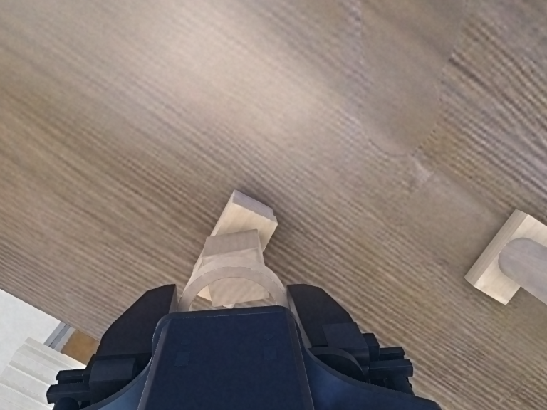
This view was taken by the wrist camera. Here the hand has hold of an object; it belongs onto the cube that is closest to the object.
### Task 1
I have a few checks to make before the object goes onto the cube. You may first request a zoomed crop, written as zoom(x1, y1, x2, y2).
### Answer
zoom(100, 180, 310, 390)
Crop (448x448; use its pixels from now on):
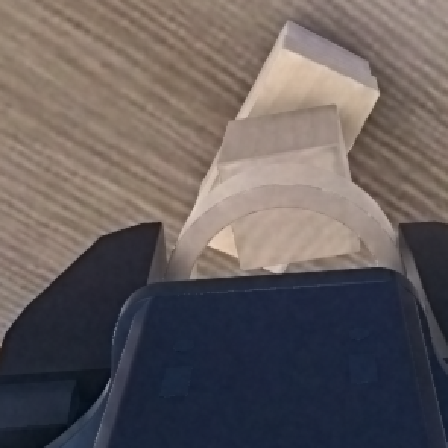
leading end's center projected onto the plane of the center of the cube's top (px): (293, 172)
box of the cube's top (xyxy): [214, 142, 360, 274]
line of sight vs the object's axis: 19.6 deg
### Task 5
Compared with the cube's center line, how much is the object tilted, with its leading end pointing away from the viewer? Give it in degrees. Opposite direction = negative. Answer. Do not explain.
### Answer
8.4
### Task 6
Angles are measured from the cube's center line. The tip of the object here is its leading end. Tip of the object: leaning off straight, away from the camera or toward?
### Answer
Away
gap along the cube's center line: 4.9 cm
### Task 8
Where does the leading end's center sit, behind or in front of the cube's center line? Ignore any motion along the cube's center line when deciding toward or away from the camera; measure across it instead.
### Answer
in front
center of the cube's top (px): (289, 209)
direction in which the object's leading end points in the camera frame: [-0.07, -0.11, 0.99]
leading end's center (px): (288, 272)
